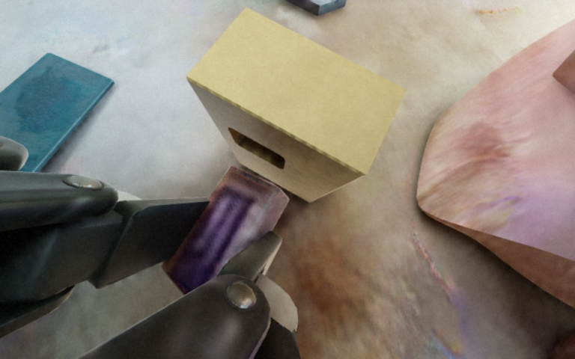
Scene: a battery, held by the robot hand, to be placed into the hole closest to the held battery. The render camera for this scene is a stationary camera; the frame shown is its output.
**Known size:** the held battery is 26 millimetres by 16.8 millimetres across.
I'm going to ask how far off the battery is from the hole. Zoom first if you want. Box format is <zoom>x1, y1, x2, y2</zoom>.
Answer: <zoom>130, 60, 410, 340</zoom>
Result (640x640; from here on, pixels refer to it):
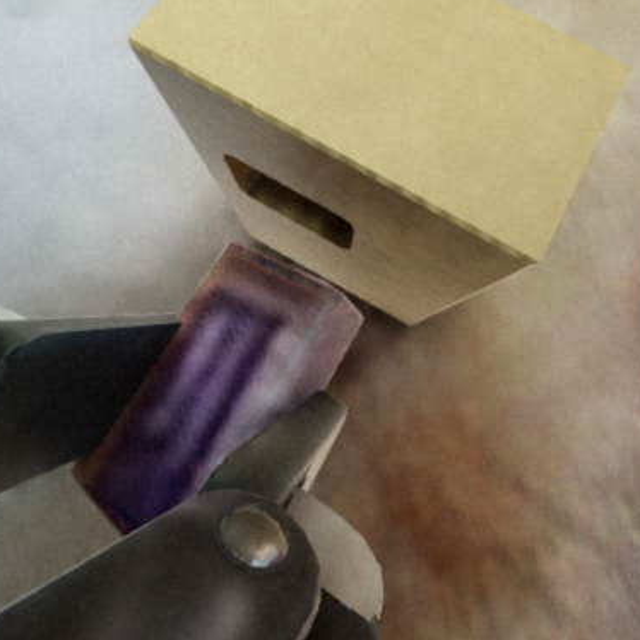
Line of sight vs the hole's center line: 74.0°
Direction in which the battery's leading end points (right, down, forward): [0.49, -0.84, 0.24]

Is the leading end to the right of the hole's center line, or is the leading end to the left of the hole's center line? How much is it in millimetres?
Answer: Right, 8.5 mm

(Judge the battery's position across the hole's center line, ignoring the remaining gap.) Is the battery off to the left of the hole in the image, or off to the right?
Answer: It's off to the right.
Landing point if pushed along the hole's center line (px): [330, 227]

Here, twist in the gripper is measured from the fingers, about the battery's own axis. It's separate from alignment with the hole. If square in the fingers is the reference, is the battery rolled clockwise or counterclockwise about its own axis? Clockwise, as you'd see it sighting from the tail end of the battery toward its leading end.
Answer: Counterclockwise
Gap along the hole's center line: 11.6 mm
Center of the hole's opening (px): [291, 206]

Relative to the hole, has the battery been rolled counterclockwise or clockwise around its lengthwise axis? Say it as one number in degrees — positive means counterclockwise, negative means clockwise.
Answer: +24.5

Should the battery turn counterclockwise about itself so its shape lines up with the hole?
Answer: No

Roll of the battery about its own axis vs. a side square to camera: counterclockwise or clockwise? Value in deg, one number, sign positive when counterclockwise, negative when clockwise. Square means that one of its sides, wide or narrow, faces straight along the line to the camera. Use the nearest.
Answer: +34.6
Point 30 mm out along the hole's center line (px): [202, 342]
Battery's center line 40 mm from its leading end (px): [168, 485]
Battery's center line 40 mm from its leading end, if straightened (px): [170, 484]
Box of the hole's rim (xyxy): [218, 148, 355, 252]
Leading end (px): [298, 278]
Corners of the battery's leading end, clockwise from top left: [225, 234], [339, 287], [369, 321], [270, 272]
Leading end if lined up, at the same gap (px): [258, 256]
